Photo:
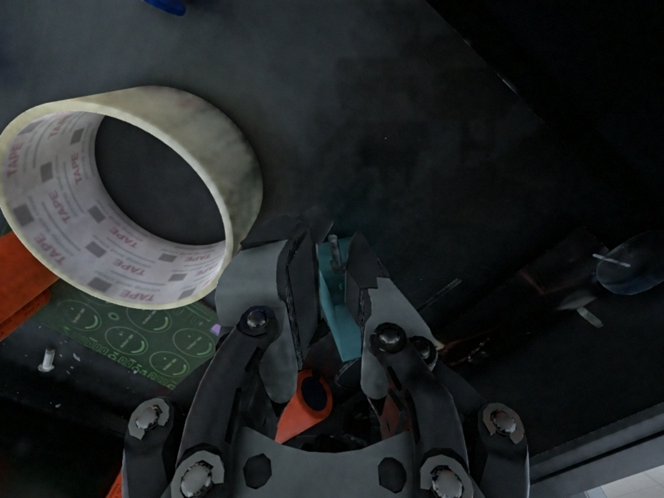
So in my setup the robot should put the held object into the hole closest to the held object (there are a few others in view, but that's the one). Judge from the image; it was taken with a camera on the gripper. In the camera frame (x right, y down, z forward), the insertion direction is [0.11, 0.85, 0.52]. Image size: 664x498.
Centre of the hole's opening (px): (349, 286)
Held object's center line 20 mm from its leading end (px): (333, 239)
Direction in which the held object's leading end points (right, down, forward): [0.13, 0.61, 0.78]
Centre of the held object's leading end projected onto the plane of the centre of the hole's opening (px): (340, 280)
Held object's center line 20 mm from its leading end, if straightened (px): (333, 228)
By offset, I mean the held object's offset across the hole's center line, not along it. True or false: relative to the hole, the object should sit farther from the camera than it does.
False
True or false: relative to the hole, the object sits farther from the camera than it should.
True
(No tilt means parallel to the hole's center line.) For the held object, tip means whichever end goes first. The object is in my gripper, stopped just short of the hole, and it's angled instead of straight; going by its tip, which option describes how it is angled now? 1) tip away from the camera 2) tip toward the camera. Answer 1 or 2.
1
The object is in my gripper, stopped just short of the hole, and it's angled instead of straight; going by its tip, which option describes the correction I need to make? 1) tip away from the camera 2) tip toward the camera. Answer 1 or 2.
2
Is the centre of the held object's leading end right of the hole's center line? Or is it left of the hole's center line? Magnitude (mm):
Left, 3.6 mm
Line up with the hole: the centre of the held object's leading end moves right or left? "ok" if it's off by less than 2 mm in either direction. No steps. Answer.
Right
